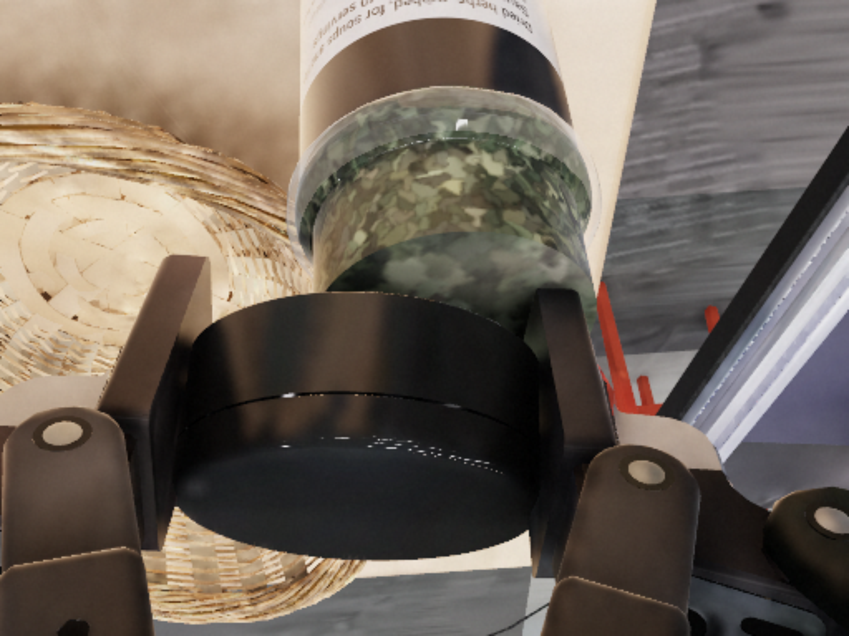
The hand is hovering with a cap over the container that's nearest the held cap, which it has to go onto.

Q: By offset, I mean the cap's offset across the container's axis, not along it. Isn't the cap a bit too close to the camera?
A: No
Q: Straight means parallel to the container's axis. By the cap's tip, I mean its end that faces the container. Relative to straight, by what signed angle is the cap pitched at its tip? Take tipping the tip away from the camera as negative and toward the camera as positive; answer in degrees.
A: +8°
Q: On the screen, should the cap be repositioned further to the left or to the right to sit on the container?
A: It should be repositioned further to the right.
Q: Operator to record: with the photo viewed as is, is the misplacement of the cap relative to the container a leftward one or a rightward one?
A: Leftward
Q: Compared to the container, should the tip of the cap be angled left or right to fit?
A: Left.
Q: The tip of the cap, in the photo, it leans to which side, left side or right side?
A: right
